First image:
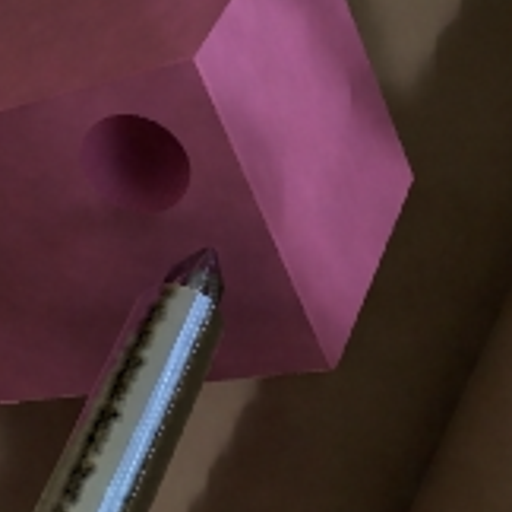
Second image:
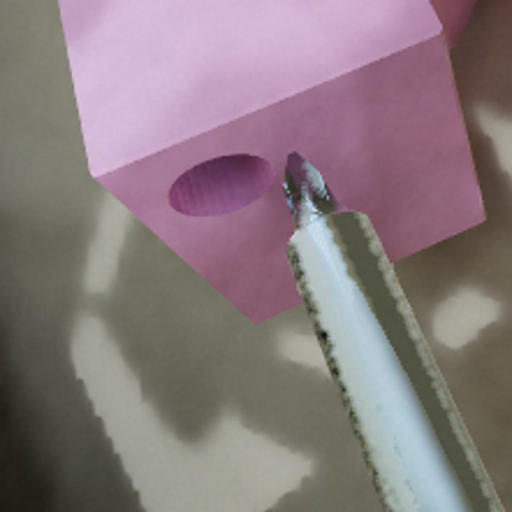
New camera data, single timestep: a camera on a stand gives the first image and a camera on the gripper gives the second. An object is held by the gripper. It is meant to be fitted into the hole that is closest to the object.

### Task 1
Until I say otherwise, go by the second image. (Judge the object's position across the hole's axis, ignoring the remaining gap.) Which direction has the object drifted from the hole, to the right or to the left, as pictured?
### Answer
It has drifted to the right.
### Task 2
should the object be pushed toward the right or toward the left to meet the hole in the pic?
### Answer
toward the left
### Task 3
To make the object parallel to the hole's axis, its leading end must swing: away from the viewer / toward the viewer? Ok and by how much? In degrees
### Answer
Toward, 1.1°
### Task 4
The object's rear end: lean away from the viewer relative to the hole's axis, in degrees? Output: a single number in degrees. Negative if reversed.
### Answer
-1.1
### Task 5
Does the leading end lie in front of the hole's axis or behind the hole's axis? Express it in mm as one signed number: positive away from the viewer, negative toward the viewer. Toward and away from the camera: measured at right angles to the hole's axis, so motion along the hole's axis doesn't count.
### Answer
-8.0
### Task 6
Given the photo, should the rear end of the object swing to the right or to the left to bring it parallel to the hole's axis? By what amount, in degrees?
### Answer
Left, 2.8°
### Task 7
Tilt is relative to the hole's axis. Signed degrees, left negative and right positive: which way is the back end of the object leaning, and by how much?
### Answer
+2.8°
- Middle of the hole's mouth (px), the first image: [134, 164]
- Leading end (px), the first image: [211, 249]
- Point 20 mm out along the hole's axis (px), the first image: [65, 273]
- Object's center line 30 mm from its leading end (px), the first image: [121, 446]
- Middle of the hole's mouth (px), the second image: [222, 186]
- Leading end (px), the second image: [292, 154]
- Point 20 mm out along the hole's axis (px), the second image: [266, 338]
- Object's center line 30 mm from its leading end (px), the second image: [397, 401]
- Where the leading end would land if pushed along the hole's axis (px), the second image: [283, 127]
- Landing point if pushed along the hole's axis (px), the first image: [222, 228]
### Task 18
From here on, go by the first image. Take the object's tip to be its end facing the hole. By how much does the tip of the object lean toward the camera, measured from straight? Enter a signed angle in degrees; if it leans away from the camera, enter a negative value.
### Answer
1.5°
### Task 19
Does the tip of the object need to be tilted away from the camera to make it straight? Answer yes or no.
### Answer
yes
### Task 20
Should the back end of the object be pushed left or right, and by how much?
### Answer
Left, 2.6°
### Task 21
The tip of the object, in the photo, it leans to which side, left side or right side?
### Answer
left
